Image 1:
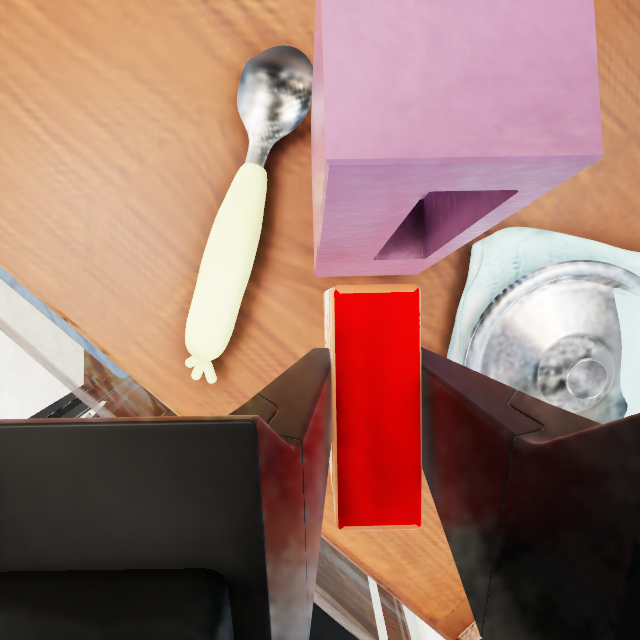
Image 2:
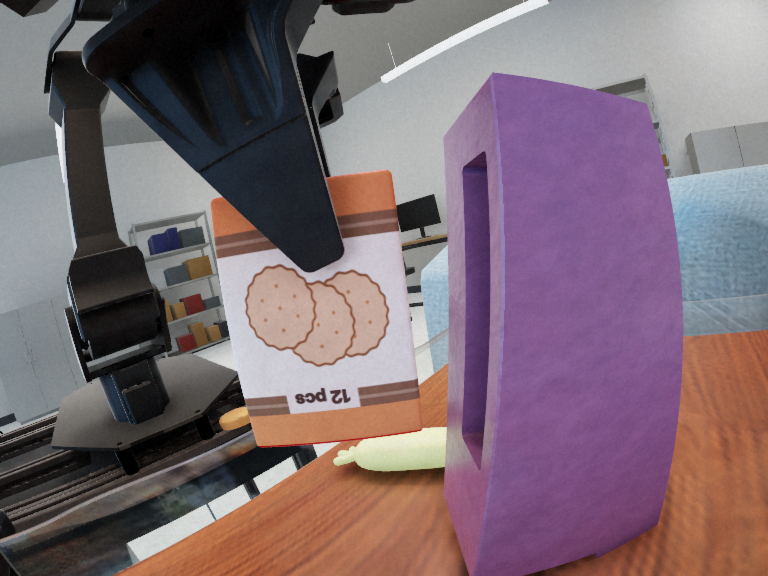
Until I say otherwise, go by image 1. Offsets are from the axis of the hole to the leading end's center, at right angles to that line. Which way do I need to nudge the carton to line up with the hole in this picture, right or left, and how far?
Right, 18.5 mm
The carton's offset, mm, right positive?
-18.5 mm
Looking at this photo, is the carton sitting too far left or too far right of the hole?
It's sitting too far left.
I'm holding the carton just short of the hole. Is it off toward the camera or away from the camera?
It's off toward the camera.
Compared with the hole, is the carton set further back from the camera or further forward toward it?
Further forward
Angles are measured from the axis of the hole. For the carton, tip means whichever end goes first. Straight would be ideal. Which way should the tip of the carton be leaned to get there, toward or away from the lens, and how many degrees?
Away from the lens, 6°
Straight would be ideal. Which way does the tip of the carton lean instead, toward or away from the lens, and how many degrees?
Toward the lens, 6°
